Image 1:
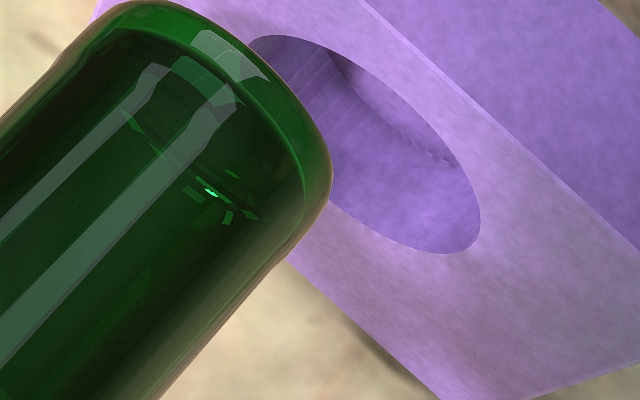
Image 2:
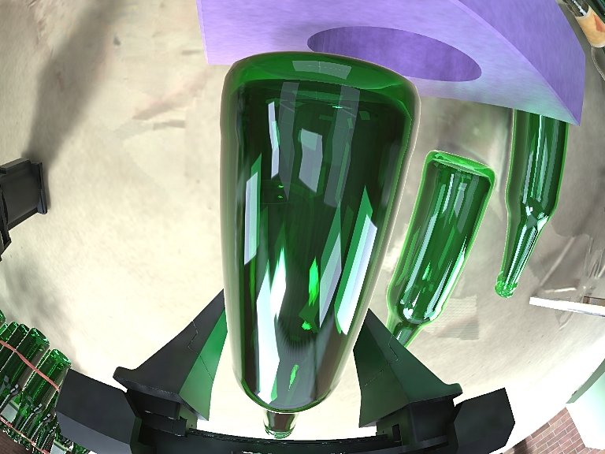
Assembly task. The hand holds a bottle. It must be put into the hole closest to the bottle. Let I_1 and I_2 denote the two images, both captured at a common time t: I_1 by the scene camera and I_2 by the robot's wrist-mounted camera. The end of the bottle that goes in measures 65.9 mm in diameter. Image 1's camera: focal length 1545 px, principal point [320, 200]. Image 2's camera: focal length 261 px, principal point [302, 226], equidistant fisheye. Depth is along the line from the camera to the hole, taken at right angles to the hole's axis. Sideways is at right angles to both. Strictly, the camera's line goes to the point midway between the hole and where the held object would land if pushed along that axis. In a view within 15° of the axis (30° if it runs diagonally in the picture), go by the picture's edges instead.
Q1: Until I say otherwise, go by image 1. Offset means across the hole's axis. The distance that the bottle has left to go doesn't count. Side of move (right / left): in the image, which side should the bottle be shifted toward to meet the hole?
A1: Right
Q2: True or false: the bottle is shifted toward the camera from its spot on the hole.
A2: True
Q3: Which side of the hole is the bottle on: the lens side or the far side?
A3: the lens side
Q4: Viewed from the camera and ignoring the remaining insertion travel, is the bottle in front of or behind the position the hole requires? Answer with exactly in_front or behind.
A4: in_front
